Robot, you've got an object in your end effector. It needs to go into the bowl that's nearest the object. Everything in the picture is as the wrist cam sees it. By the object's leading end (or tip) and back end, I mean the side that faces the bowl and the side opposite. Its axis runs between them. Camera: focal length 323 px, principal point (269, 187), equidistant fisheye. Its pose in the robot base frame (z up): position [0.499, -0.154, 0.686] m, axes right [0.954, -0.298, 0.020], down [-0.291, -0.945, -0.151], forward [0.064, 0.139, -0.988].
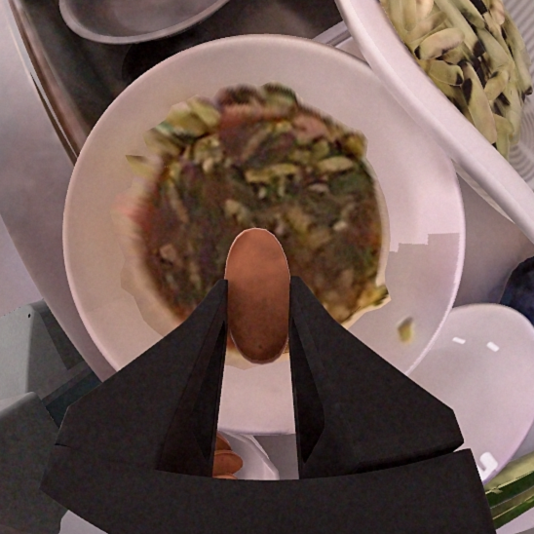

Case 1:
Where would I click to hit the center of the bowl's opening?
(264, 235)
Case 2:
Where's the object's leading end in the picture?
(258, 301)
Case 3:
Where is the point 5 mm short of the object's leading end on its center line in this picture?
(258, 303)
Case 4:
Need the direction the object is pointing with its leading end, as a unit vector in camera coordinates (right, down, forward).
[-0.02, 0.16, 0.99]
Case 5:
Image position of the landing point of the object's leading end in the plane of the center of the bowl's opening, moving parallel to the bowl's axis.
(258, 299)
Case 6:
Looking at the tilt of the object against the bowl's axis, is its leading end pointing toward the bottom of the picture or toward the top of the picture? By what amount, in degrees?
1° down
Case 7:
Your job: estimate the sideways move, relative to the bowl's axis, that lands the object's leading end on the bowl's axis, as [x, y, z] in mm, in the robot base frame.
[9.3, 23.1, 0.0]
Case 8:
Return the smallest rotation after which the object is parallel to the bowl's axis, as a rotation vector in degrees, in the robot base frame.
[1, 0, 0]
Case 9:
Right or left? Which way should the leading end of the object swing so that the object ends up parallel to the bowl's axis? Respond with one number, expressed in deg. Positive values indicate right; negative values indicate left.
0
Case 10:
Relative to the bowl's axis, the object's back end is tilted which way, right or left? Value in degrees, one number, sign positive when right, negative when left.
0
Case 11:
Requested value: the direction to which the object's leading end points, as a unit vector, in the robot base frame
[0.00, -0.01, -1.00]
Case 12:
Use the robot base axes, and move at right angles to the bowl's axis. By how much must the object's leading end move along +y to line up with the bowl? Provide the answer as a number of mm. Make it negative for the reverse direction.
+23
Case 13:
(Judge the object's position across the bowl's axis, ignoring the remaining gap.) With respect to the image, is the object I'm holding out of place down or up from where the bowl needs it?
down
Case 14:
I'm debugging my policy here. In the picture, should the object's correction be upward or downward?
Upward
